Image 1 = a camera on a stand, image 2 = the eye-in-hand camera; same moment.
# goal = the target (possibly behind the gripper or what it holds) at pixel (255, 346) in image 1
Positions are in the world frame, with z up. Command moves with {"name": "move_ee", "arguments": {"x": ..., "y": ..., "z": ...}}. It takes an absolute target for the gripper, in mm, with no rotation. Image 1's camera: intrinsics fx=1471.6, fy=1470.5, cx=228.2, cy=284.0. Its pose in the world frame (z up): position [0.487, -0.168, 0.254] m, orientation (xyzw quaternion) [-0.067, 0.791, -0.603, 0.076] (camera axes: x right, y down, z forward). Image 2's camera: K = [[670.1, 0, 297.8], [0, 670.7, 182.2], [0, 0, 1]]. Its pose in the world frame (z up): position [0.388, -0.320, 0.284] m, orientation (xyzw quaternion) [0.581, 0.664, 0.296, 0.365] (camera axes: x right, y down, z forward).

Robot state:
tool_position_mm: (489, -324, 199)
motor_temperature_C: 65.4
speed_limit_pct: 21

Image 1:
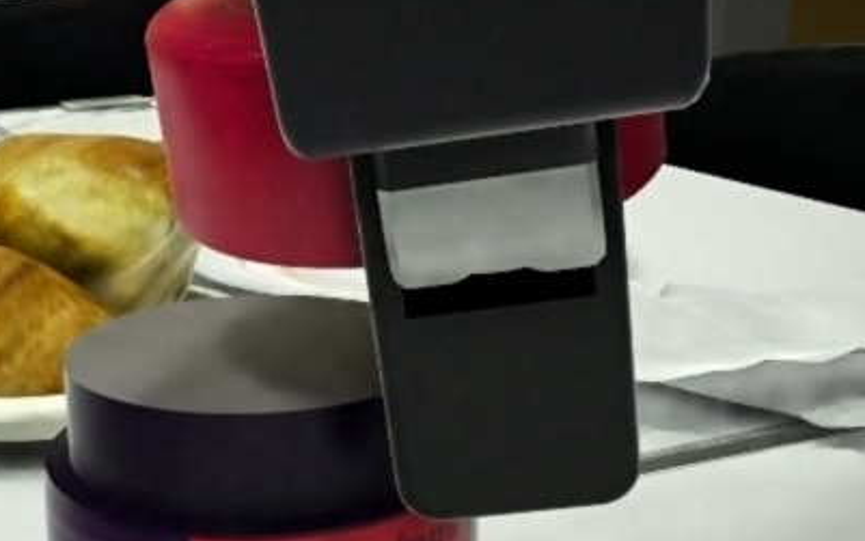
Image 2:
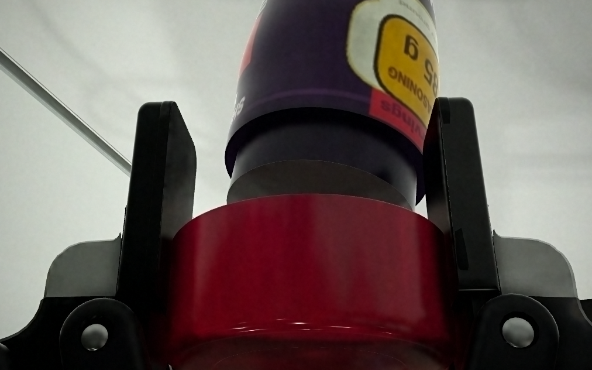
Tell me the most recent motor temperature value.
65.4 C

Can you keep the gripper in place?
{"name": "move_ee", "arguments": {"x": 489, "y": -324, "z": 199}}
